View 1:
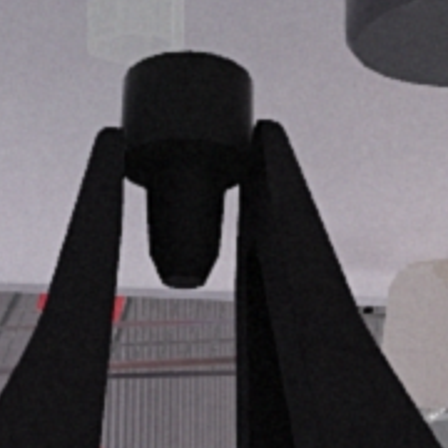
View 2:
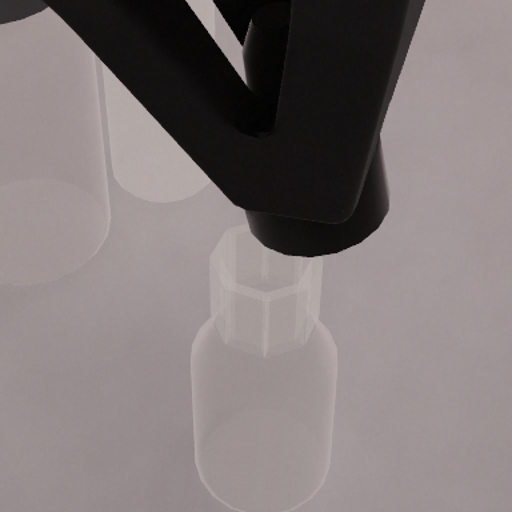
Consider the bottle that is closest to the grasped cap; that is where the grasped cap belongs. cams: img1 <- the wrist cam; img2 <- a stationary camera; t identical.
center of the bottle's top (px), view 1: (135, 48)
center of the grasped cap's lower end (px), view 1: (187, 84)
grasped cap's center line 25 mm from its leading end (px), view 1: (186, 252)
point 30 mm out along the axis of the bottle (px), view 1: (130, 266)
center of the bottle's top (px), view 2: (266, 257)
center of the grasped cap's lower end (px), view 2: (317, 205)
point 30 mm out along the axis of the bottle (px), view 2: (269, 68)
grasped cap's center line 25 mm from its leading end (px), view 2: (283, 43)
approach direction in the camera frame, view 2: [0.01, 0.78, 0.63]
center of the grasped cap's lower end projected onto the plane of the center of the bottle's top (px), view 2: (316, 225)
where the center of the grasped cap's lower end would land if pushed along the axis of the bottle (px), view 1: (187, 60)

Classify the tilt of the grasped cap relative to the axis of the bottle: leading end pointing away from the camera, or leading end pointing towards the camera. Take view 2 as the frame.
towards

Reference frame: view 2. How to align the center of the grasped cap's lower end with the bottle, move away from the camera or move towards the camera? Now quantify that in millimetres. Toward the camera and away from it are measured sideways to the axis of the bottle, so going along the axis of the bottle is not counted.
towards, 6 mm

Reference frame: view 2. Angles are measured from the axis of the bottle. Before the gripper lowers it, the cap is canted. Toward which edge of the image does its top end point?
Left

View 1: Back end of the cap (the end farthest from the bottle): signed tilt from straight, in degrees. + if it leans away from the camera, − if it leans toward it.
-12°
